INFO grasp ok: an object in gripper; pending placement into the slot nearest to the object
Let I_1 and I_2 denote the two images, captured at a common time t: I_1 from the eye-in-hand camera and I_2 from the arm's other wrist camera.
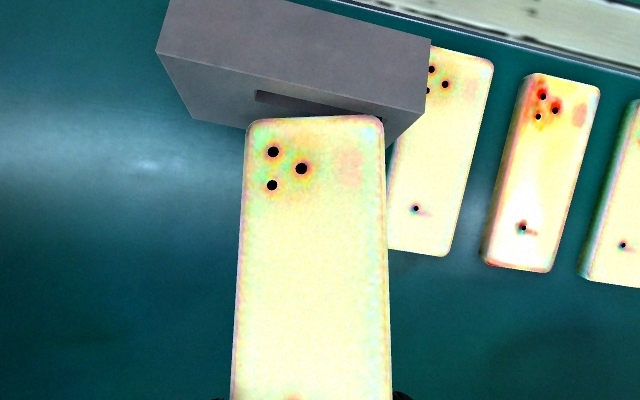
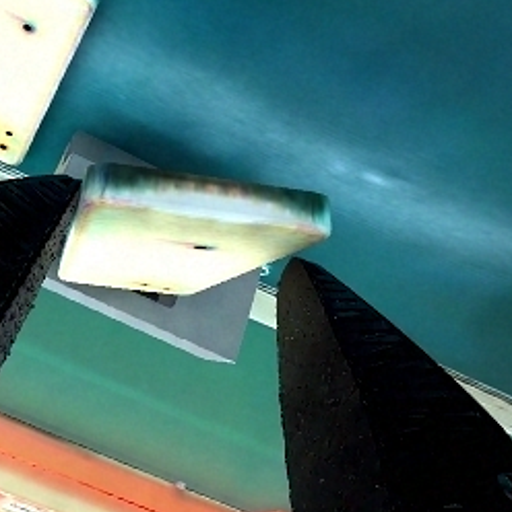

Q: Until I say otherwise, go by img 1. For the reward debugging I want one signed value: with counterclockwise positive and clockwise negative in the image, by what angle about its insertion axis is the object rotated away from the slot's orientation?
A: 16°
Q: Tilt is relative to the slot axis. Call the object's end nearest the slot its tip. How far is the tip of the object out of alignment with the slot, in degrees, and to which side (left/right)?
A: 8 degrees, left
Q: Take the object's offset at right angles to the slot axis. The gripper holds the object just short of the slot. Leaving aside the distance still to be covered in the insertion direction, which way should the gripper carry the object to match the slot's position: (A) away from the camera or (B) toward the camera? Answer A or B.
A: A
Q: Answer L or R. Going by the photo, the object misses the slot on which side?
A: L
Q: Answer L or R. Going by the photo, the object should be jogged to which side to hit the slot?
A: R
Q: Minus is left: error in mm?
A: -2 mm
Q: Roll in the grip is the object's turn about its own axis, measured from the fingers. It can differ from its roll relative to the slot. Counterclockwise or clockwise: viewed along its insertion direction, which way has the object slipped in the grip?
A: It has slipped counterclockwise in the grip.
